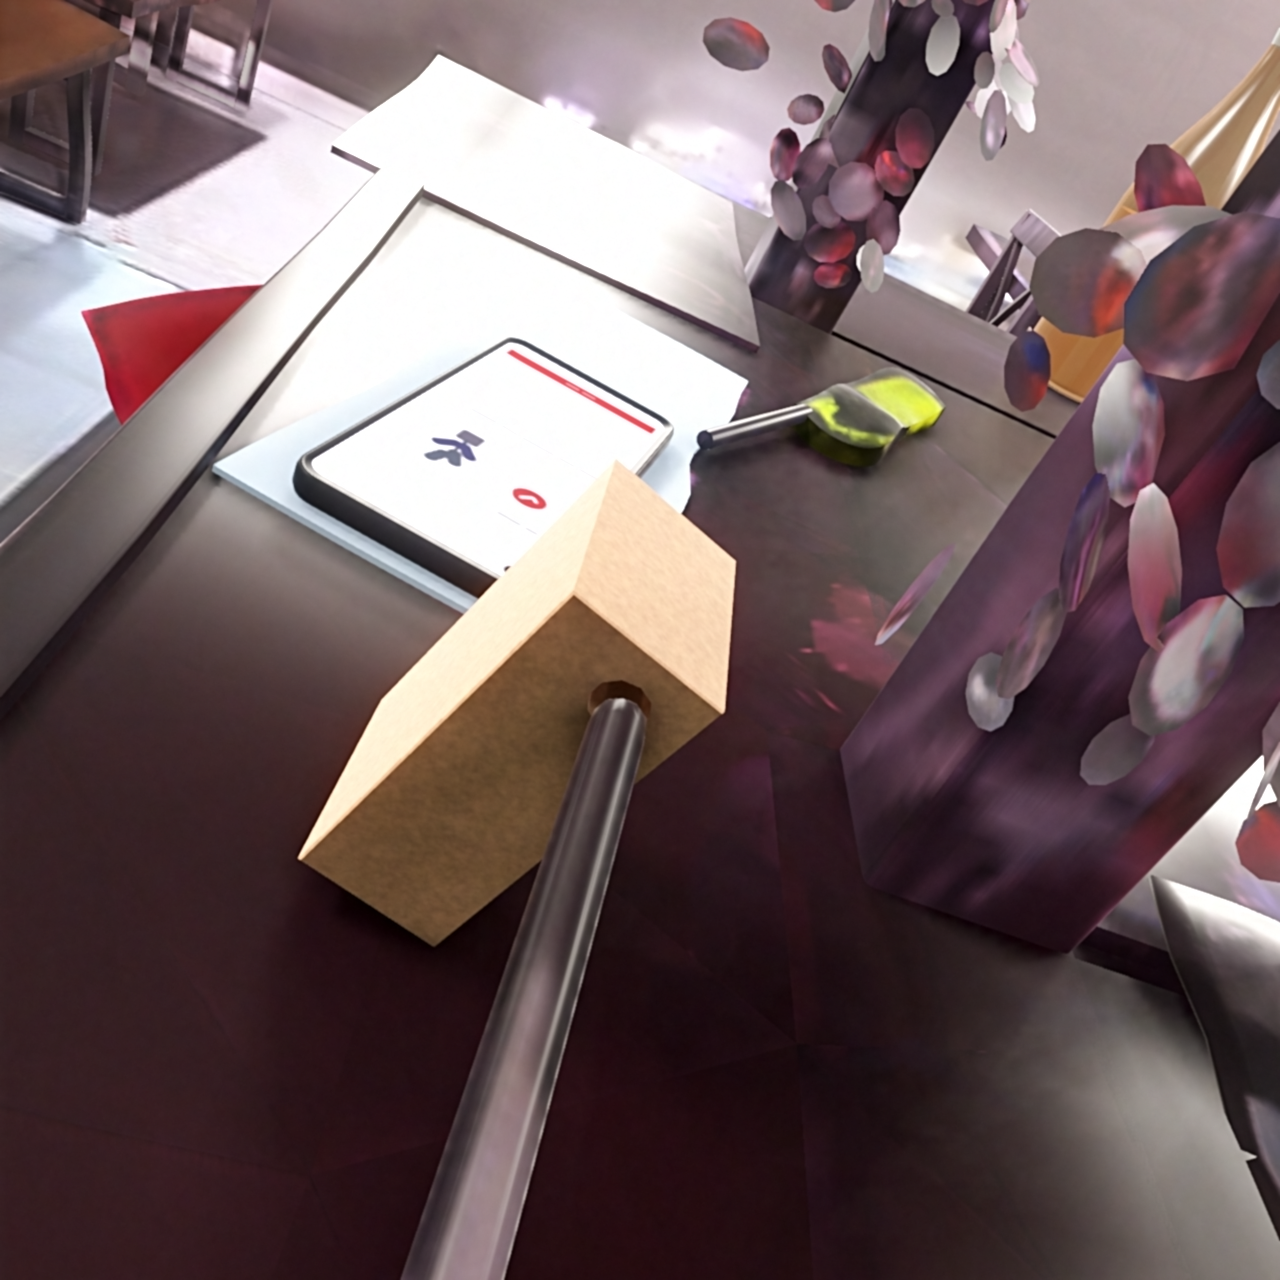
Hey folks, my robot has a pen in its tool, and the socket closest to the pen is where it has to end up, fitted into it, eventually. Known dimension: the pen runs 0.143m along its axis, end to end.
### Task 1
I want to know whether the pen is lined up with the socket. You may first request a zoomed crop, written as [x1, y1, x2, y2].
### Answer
[510, 620, 730, 840]
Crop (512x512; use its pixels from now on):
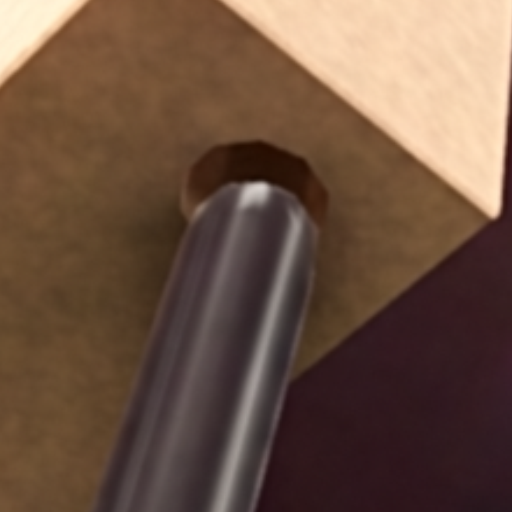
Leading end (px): (259, 223)
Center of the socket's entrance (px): (254, 202)
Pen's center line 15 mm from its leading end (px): (213, 375)
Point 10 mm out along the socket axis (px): (234, 295)
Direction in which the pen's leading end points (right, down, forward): [0.17, -0.56, 0.81]
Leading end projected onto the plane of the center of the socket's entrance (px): (263, 204)
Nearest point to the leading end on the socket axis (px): (250, 221)
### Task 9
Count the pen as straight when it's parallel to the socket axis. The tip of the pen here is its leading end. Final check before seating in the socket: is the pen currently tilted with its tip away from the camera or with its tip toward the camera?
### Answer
It is tilted with its tip 2° toward the camera.
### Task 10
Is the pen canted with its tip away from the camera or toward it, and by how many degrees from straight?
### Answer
Tip toward the camera, 2°
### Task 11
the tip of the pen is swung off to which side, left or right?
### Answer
right
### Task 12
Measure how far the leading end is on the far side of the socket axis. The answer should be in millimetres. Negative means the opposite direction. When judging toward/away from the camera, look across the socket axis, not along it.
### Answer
0.0
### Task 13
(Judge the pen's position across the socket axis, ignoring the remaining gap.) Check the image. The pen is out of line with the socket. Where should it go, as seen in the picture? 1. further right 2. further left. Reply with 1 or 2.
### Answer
2
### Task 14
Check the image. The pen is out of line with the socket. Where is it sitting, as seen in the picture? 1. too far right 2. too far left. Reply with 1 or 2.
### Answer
1
